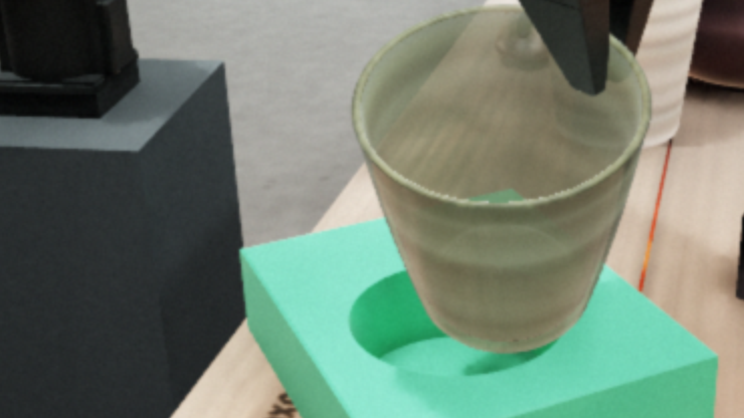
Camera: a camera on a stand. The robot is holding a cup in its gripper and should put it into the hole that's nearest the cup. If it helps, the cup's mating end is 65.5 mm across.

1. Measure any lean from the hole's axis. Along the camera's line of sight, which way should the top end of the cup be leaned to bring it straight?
Away from the camera
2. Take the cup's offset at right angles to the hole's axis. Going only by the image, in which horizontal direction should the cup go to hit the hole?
Leftward
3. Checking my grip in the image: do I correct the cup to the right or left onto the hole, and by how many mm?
Left, 15.4 mm
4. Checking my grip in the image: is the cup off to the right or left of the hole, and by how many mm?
Right, 15.4 mm
